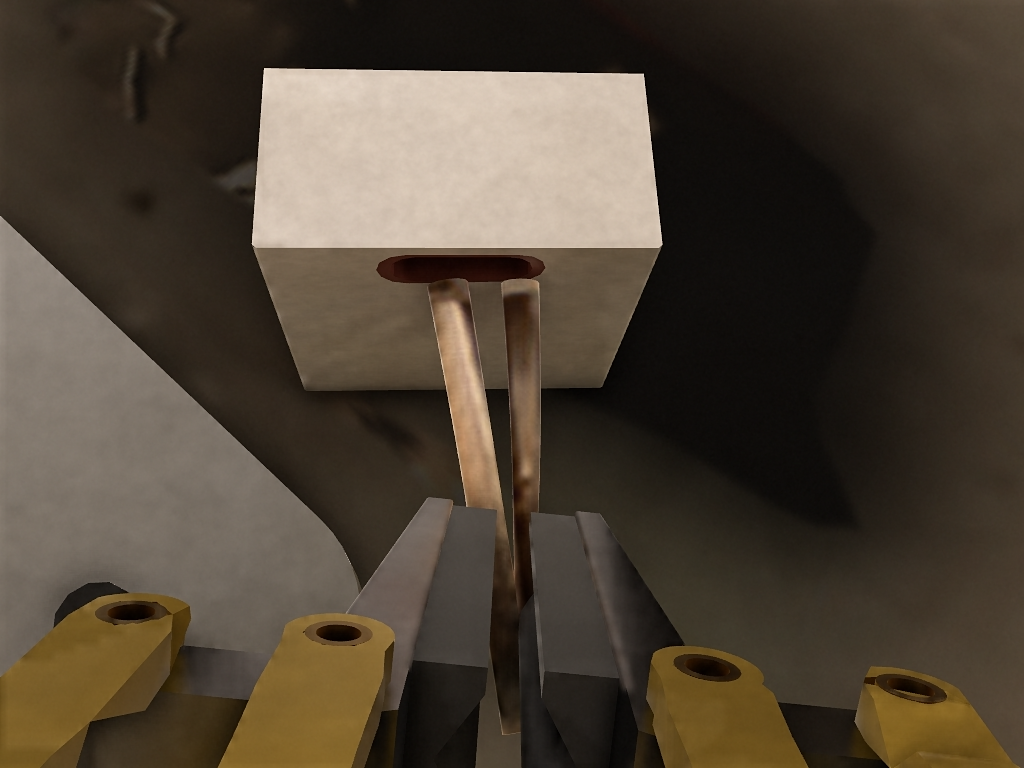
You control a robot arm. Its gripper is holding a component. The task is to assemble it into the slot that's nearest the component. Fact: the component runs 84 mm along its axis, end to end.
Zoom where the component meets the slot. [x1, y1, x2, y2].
[210, 100, 820, 710]
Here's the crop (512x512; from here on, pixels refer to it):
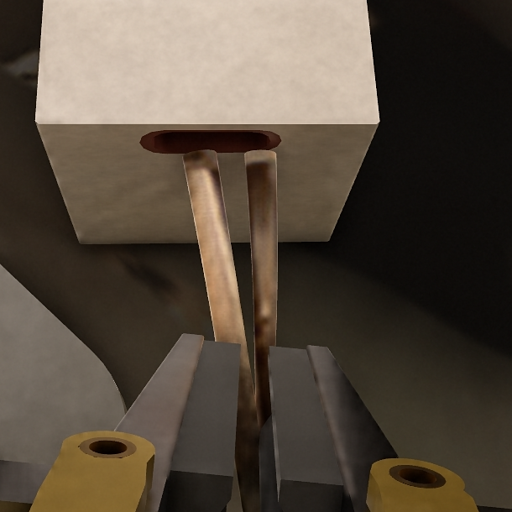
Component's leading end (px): (229, 151)
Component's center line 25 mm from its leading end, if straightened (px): (232, 251)

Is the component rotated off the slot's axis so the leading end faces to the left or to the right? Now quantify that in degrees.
4° left

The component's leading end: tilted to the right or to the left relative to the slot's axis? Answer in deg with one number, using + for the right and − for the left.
-4

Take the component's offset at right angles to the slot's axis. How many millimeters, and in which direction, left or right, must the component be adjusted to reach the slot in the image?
4.2 mm, left
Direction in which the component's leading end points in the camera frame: [-0.10, -0.91, 0.40]
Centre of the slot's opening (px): (210, 142)

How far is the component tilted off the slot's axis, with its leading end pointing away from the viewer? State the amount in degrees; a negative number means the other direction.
2

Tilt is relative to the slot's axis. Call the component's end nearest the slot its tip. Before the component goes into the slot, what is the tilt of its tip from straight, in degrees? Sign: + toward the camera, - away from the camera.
-2°
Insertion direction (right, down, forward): [-0.04, -0.93, 0.37]
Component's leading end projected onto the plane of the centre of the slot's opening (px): (228, 145)
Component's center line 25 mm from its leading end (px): (239, 249)

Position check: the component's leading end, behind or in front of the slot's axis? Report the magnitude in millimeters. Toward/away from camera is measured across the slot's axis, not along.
1.9 mm behind

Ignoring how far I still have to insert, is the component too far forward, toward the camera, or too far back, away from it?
It's too far back.
